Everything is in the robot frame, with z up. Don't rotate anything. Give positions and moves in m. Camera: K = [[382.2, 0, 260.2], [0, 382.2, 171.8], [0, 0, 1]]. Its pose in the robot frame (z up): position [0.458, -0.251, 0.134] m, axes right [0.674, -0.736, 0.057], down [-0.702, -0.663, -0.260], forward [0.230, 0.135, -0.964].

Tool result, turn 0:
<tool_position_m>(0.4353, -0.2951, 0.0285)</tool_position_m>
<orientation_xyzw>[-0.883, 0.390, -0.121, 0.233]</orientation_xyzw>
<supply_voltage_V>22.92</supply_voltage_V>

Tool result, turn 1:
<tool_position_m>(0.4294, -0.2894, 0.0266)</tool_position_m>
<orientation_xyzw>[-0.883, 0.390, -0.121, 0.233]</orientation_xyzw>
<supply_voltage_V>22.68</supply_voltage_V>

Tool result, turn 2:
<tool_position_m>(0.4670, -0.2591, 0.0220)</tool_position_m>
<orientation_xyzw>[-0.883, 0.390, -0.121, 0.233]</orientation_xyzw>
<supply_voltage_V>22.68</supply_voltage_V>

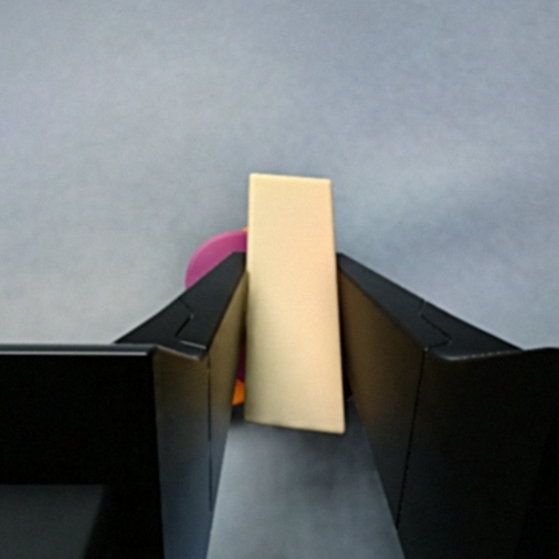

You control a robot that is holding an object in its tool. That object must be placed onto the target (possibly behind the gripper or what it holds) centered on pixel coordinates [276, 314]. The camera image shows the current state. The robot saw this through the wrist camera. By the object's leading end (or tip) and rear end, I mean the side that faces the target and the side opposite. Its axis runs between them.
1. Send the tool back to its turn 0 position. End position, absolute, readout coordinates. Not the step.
(0.4353, -0.2951, 0.0285)
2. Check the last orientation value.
[-0.883, 0.390, -0.121, 0.233]
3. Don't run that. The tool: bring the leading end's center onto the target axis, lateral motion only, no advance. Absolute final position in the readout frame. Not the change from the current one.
(0.4604, -0.2620, 0.0220)
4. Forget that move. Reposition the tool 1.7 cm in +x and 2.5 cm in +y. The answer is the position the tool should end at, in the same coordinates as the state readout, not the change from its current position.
(0.4840, -0.2341, 0.0220)
